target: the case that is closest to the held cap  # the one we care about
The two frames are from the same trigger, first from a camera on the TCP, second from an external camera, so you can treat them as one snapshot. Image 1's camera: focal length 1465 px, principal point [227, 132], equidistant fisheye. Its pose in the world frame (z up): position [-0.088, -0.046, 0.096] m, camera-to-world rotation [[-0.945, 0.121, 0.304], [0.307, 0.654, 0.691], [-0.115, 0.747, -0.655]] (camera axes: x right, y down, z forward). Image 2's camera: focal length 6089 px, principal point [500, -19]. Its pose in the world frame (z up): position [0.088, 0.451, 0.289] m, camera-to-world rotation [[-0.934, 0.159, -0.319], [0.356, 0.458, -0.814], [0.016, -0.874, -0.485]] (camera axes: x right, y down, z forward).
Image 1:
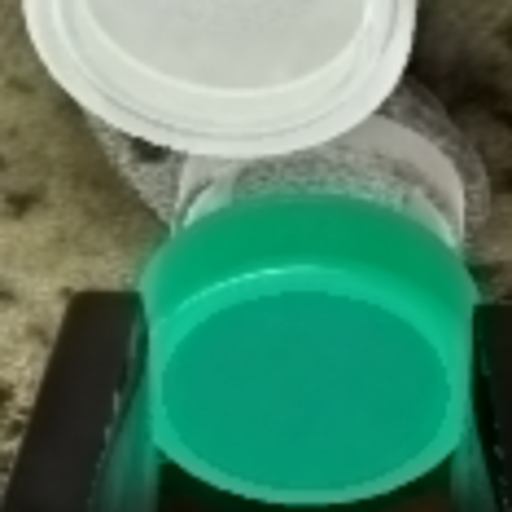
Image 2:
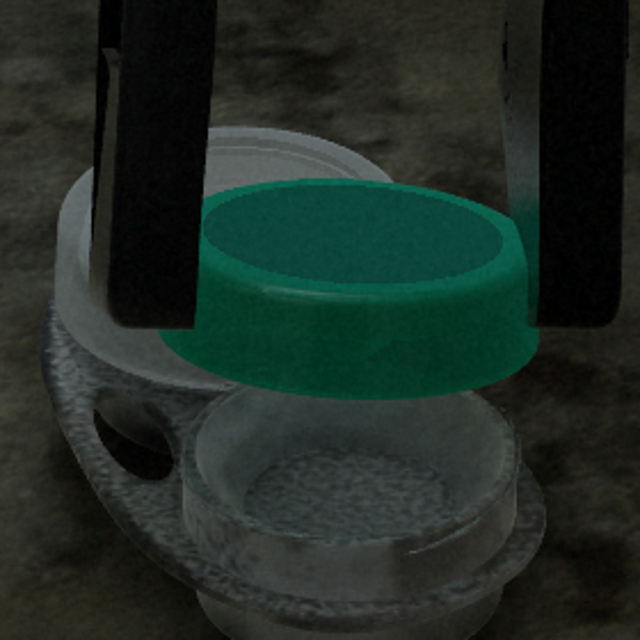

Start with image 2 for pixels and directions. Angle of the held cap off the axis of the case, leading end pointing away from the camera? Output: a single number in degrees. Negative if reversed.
-12.3

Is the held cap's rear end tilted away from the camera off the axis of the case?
Yes

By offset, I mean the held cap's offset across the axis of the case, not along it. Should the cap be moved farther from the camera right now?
No

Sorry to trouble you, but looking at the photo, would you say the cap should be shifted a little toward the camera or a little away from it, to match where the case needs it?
toward

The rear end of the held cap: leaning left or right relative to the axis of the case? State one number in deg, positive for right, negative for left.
2.9

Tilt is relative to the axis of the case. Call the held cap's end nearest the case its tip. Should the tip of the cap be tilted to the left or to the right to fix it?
The tip should be tilted to the right.

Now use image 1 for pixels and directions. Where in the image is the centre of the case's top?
[317, 248]

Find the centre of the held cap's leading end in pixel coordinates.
[307, 327]

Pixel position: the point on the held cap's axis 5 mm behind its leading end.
[306, 367]

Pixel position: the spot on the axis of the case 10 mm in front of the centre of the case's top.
[308, 338]

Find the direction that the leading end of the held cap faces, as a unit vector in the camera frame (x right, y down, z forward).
[0.06, -0.59, 0.80]

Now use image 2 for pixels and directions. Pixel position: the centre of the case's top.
[349, 448]

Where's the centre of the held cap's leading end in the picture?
[347, 333]

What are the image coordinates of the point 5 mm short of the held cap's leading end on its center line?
[350, 275]

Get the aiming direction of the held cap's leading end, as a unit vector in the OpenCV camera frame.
[-0.06, 0.96, 0.29]

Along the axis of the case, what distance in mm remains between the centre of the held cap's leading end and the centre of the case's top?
10.0 mm

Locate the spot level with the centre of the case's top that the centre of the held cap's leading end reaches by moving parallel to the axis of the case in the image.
[346, 436]

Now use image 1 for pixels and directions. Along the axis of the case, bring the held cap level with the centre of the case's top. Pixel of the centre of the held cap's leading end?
[315, 237]

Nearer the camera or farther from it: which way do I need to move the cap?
Farther from it.

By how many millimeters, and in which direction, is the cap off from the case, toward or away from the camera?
1.7 mm toward the camera
